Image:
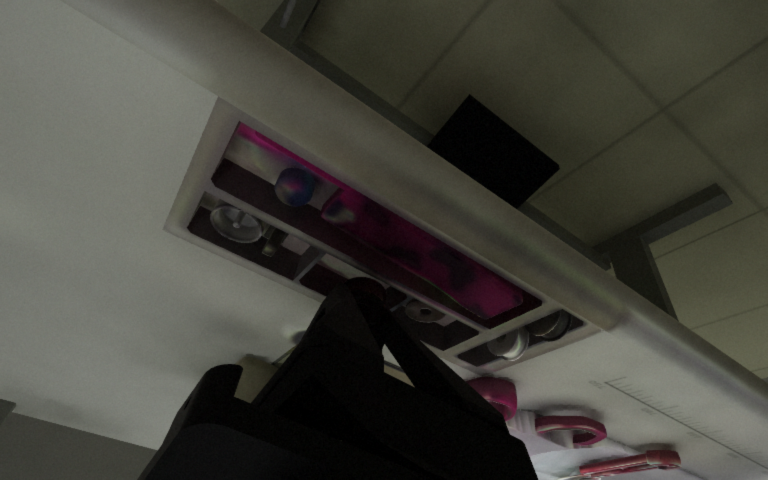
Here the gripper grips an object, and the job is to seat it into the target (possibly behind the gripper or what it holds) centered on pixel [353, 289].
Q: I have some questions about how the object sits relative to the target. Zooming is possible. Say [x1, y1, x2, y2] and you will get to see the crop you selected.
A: [210, 90, 480, 360]
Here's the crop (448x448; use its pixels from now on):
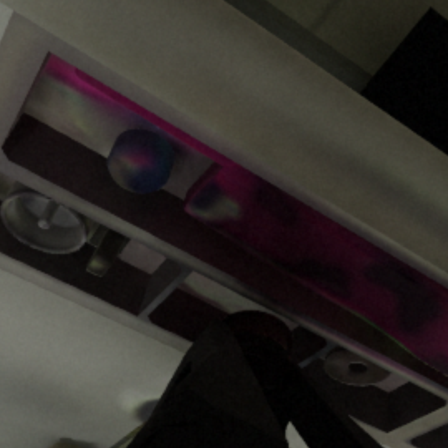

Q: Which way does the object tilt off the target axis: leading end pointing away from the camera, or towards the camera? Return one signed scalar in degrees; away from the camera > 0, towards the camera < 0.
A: +11

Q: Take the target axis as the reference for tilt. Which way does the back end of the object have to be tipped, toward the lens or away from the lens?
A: Away from the lens

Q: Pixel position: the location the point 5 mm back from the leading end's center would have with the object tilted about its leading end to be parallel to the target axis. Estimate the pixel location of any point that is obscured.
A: [251, 354]

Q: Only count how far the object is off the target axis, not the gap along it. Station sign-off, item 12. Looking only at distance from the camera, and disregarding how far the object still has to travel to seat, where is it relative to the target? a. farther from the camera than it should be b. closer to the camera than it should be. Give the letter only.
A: b

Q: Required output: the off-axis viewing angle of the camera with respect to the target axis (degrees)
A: 57

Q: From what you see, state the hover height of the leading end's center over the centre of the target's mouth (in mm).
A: 5.3

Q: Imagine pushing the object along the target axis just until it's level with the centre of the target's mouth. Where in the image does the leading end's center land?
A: [257, 322]

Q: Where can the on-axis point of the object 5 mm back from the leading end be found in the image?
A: [252, 352]

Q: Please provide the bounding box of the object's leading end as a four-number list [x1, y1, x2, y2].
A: [216, 309, 293, 365]

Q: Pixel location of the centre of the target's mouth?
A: [237, 330]

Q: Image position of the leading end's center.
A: [254, 338]

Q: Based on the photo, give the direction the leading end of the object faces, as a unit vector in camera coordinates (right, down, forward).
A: [0.09, -0.61, 0.79]

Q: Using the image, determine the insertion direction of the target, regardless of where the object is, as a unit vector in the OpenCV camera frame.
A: [0.12, -0.75, 0.65]

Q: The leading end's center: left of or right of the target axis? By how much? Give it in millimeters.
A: 5.0 mm right

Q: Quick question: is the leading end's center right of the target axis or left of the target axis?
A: right
